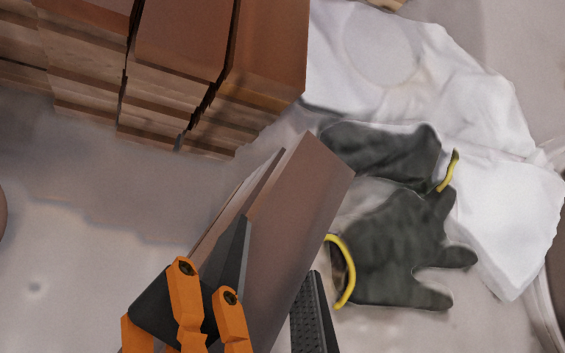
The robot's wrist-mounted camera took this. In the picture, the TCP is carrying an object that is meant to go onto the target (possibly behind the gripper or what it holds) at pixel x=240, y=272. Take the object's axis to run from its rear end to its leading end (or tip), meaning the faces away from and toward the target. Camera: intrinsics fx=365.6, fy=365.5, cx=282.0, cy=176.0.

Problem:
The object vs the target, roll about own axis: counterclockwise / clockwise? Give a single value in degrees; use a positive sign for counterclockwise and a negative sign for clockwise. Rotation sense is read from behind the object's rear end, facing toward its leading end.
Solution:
+1
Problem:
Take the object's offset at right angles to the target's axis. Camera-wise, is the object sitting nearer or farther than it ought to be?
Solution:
farther
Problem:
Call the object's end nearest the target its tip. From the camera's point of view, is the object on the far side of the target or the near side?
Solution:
The far side
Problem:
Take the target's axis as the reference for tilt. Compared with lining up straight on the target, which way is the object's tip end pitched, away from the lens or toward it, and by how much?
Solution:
Toward the lens, 5°
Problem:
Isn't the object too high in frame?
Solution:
Yes
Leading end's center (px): [256, 268]
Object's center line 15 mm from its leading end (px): [267, 267]
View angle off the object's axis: 26°
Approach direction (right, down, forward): [-0.41, 0.25, 0.88]
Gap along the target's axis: 14.4 mm
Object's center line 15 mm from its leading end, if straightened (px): [265, 267]
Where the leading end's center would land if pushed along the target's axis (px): [247, 269]
